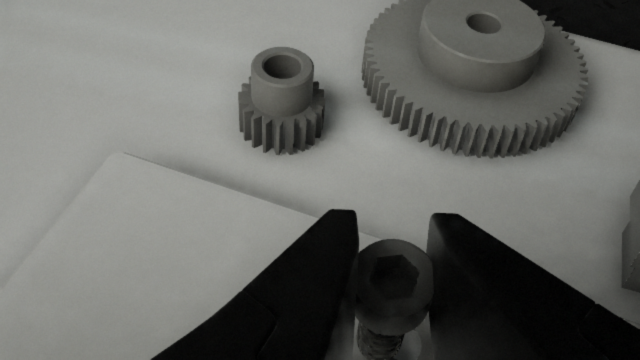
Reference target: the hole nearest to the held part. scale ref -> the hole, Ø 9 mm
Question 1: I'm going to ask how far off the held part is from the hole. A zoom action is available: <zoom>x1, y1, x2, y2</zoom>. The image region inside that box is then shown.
<zoom>200, 150, 410, 360</zoom>
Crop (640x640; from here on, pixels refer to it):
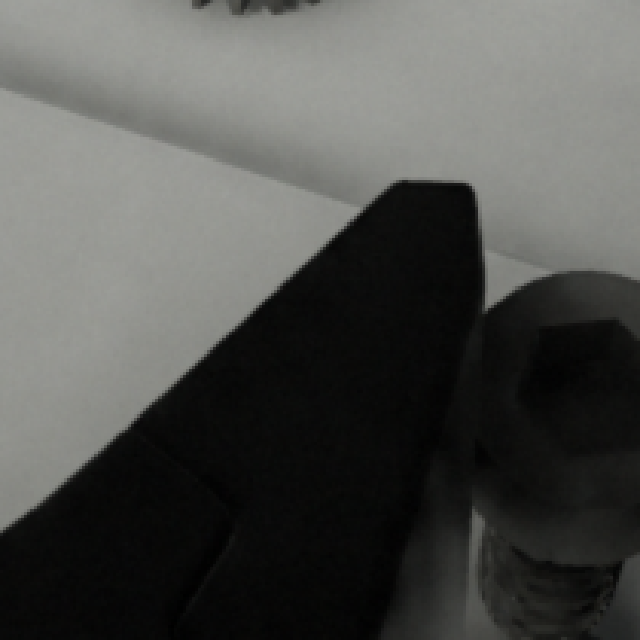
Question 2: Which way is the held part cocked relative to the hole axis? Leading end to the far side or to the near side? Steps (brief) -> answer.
Leading end at (544, 579)
20 mm back along its center line: (576, 450)
If it were straight, that would be at (590, 385)
The difference has a component of 63.0 px to the near side
At about 16.46 px/mm, that's 63.0 / 16.46 = 3.8 mm
Its top leans asin(3.8 / 20) = 11° that way, so its leading end points to the far side
Answer: far side
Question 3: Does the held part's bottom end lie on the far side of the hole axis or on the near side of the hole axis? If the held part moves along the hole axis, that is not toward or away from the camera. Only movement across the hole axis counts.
near side
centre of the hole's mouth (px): (600, 588)
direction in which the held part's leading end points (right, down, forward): [-0.01, 0.51, 0.86]
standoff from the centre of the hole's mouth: 8.0 mm
